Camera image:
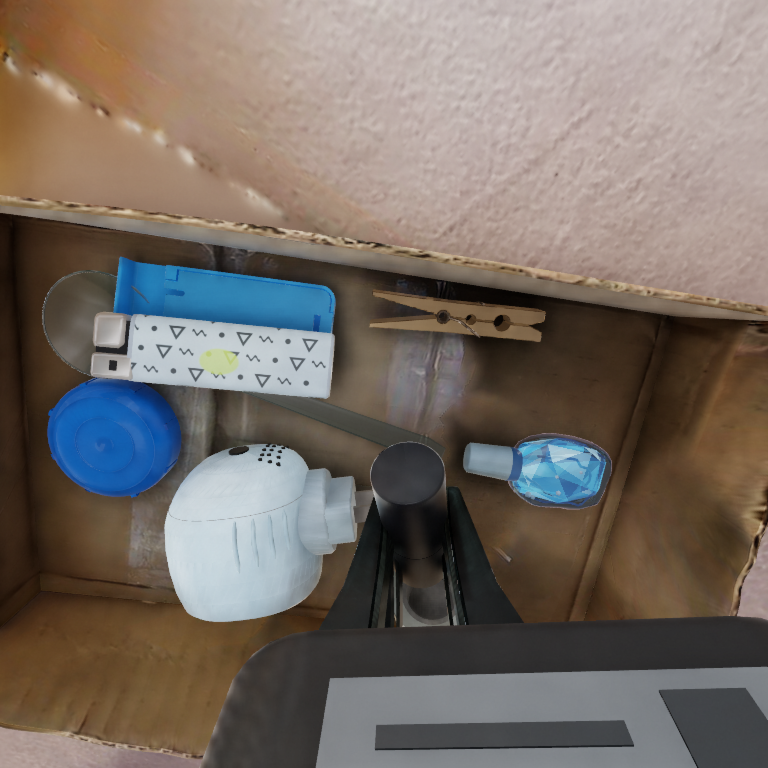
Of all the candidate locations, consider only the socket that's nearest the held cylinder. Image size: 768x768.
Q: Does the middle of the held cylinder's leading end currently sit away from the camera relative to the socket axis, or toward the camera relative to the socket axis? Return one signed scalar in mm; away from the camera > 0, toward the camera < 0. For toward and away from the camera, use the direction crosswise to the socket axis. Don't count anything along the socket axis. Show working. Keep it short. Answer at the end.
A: Leading end at (420, 560), socket at (431, 592)
Gap along the axis ≈ 30.4 mm
Pushed straight in, it lands at (426, 595)
Its miss has a component of 2.8 px toward the camera
Scale that way ≈ 2.89 px/mm
Offset = 2.8 / 2.89 = 1.0 mm
So: -1.0
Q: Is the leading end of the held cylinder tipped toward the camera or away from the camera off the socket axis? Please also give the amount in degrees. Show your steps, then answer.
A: Leading end at (420, 560)
50 mm back along its center line: (407, 473)
If it were straight, that would be at (407, 471)
The difference has a component of 1.8 px toward the camera
At about 3.63 px/mm, that's 1.8 / 3.63 = 0.5 mm
Its back end leans asin(0.5 / 50) = 1° that way, so its leading end points away from the camera
So: 1 degree away
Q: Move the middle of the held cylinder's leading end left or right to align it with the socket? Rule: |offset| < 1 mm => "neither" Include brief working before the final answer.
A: Leading end at (420, 560), socket at (431, 592)
Gap along the axis ≈ 30.4 mm
Pushed straight in, it lands at (426, 595)
Its miss has a component of 6.2 px left
Scale that way ≈ 2.81 px/mm
Offset = 6.2 / 2.81 = 2.2 mm
So: right
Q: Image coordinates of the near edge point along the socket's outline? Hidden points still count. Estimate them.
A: (435, 619)
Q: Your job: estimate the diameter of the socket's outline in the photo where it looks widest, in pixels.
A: 54
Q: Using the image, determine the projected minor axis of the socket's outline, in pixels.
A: 52
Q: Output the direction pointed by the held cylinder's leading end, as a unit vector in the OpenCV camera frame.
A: [0.12, 0.68, 0.73]
